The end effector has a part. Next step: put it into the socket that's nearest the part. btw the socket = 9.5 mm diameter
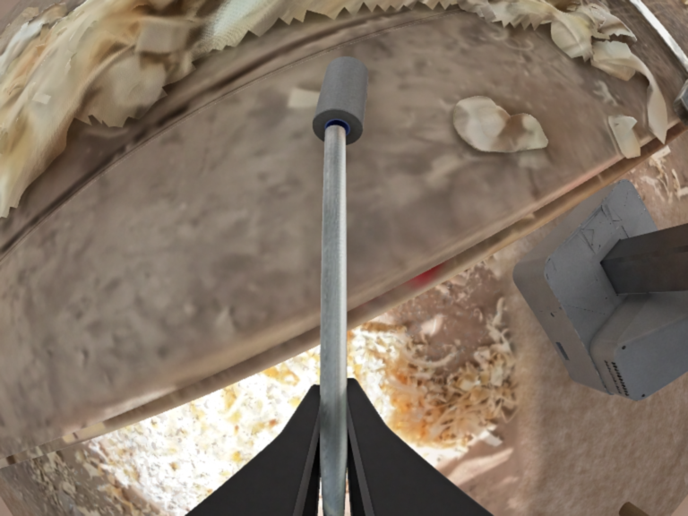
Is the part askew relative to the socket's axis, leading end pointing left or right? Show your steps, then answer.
Leading end at (335, 130)
50 mm back along its center line: (333, 240)
If it were straight, that would be at (317, 236)
The difference has a component of 16.9 px right
At about 3.0 px/mm, that's 16.9 / 3.0 = 5.6 mm
Its rear end leans asin(5.6 / 50) = 6° that way, so its leading end points left
Final answer: left

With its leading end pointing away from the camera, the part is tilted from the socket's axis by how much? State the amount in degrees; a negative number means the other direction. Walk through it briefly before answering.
If it were straight, the part would be seen about 44° from end-on
It's seen about 47° from end-on
Its rear end leans 47 - 44 = 3° away from the camera, so its leading end points toward the camera
Final answer: -3
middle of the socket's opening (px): (337, 128)
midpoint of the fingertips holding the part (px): (333, 394)
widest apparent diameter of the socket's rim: 23 px
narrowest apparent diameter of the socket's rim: 16 px
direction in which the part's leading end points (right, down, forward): [0.00, -0.93, 0.37]
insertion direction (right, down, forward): [0.10, -0.90, 0.42]
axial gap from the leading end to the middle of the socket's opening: 1.7 mm
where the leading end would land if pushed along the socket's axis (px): (335, 127)
